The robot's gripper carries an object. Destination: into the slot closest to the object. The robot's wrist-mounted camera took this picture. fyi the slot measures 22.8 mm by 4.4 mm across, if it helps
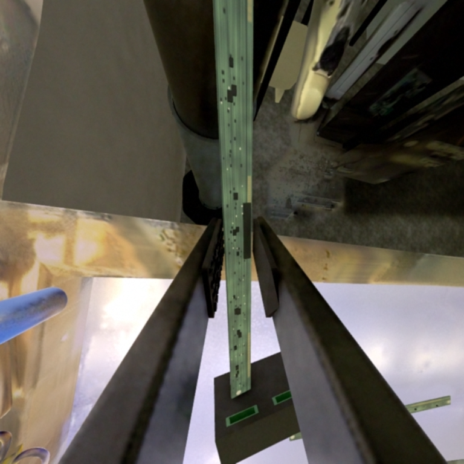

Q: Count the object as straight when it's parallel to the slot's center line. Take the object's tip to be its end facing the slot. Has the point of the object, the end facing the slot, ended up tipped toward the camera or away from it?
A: Away from it
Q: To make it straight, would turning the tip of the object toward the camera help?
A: Yes
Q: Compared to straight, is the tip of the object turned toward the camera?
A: No
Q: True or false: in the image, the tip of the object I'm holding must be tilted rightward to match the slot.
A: True
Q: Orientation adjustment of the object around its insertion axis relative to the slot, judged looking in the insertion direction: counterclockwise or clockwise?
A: clockwise
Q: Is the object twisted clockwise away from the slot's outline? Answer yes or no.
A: No
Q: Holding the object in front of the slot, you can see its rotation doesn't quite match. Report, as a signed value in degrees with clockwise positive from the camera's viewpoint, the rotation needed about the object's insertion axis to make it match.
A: +9 degrees
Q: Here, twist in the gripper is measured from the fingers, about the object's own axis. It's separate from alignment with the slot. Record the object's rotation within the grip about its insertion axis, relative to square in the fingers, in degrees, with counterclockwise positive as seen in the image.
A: +21°
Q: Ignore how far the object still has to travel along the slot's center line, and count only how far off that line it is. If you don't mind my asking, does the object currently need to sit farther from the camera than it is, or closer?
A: closer
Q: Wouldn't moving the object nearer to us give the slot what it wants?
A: Yes
